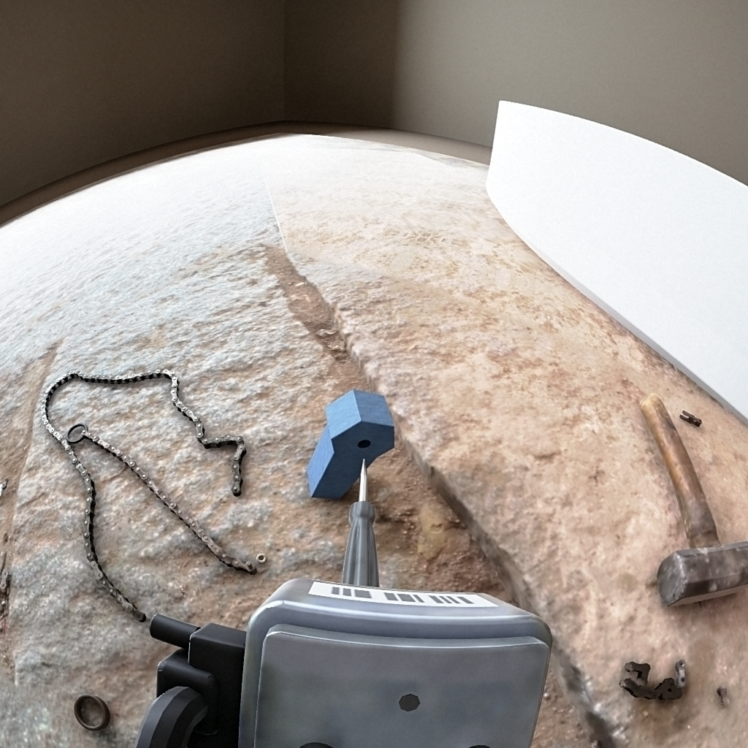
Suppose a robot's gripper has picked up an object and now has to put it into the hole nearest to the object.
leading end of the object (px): [364, 459]
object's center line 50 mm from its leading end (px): [362, 506]
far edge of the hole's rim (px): [365, 447]
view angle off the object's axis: 38 deg
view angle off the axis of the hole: 54 deg
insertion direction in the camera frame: [-0.22, -0.66, 0.71]
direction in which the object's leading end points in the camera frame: [0.00, -0.42, 0.91]
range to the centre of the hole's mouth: 29.8 cm
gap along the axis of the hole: 14 mm
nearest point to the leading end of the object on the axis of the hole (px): [367, 458]
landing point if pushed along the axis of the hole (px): [360, 445]
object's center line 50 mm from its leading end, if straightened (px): [379, 518]
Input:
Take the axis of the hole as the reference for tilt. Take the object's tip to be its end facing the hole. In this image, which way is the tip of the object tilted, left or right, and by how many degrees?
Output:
Right, 9 degrees
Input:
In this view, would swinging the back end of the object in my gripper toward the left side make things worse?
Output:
Yes
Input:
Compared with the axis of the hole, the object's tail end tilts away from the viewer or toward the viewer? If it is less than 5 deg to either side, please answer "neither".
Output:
toward
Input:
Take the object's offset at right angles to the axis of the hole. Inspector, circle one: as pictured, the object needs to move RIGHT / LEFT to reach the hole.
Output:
Right
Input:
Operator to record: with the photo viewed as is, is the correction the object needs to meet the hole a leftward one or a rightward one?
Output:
Rightward
